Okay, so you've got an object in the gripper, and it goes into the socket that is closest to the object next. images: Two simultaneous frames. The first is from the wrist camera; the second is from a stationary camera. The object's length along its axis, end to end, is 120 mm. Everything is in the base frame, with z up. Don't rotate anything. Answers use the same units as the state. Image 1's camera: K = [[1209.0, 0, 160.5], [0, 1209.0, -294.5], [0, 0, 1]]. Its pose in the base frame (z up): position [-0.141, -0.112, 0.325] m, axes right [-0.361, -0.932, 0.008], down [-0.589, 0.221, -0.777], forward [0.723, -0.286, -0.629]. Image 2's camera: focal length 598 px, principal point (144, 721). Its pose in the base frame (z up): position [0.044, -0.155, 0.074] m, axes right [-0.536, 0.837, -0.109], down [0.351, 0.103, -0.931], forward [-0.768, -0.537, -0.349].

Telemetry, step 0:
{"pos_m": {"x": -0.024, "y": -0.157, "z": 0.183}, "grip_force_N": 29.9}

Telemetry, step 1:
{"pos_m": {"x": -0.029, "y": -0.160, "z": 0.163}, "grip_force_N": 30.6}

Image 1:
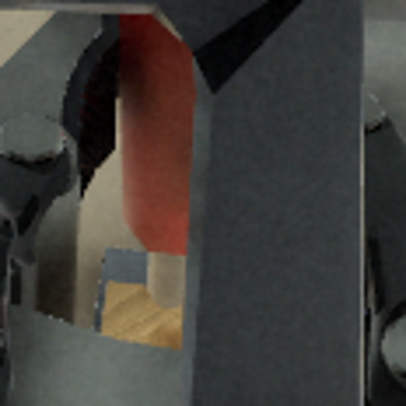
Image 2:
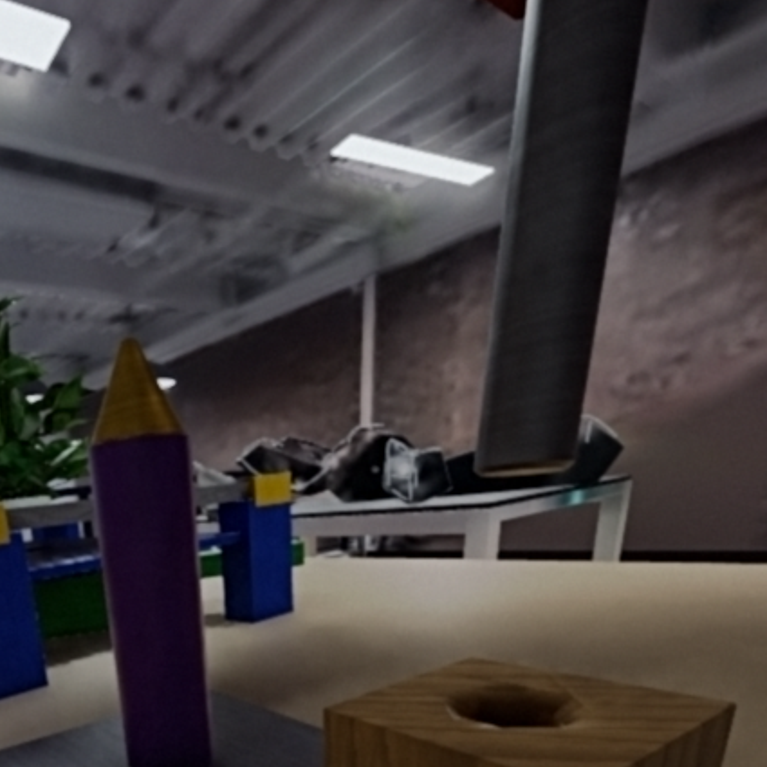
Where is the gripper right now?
{"x": -0.029, "y": -0.160, "z": 0.163}

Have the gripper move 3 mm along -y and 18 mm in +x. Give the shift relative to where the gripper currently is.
{"x": 0.018, "y": -0.003, "z": 0.000}
